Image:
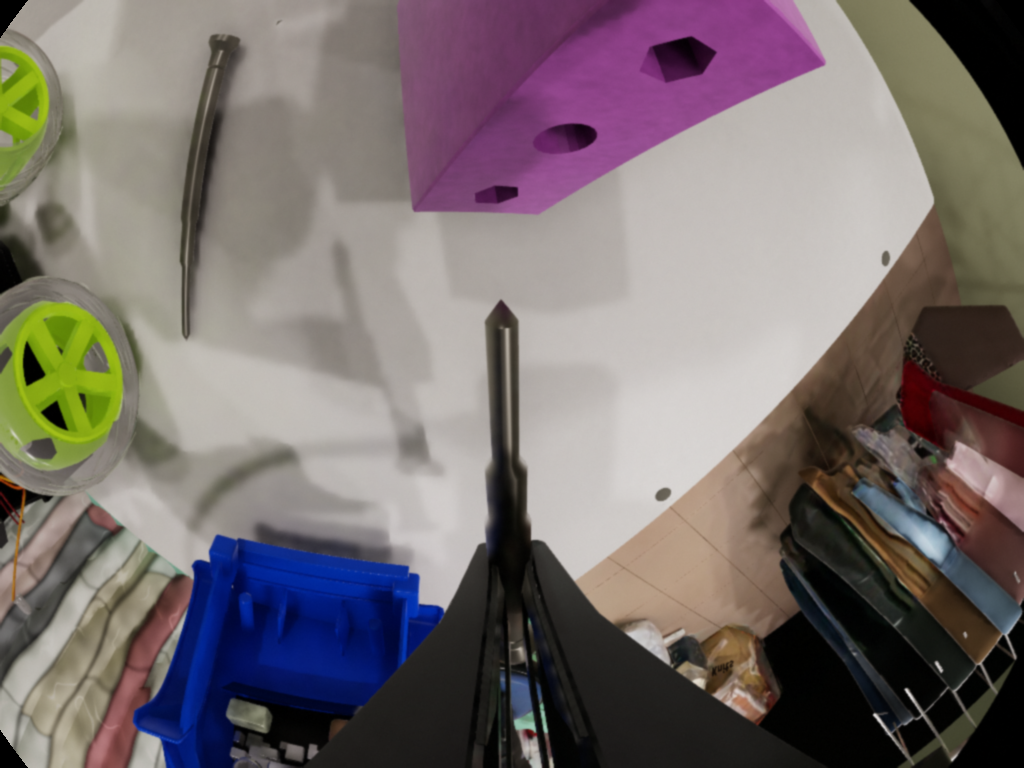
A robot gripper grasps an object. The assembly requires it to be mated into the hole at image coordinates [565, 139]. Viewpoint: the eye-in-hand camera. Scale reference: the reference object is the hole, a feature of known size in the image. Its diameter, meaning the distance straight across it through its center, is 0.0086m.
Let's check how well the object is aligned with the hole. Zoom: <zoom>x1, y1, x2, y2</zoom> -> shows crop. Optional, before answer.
<zoom>260, 0, 850, 590</zoom>
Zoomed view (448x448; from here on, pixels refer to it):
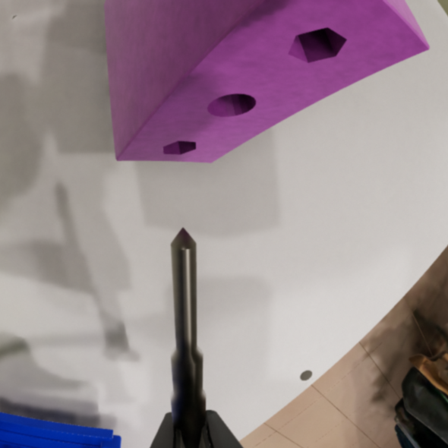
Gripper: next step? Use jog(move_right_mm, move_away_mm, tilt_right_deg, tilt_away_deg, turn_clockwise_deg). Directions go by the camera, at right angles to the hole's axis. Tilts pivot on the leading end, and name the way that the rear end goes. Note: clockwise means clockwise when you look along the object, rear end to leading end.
jog(11.8, -1.3, 9, -29, 0)
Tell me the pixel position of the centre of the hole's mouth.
[231, 105]
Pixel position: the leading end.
[182, 226]
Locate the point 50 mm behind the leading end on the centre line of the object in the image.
[188, 409]
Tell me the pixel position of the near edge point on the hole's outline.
[232, 94]
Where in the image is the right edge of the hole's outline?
[256, 103]
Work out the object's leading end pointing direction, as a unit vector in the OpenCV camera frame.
[-0.01, -0.84, -0.55]
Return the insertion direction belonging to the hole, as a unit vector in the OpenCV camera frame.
[-0.15, -0.99, -0.06]
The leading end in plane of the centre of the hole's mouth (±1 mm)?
No
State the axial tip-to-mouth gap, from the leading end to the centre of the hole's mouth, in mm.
20.2 mm
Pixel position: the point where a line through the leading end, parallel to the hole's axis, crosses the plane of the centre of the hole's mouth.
[166, 119]
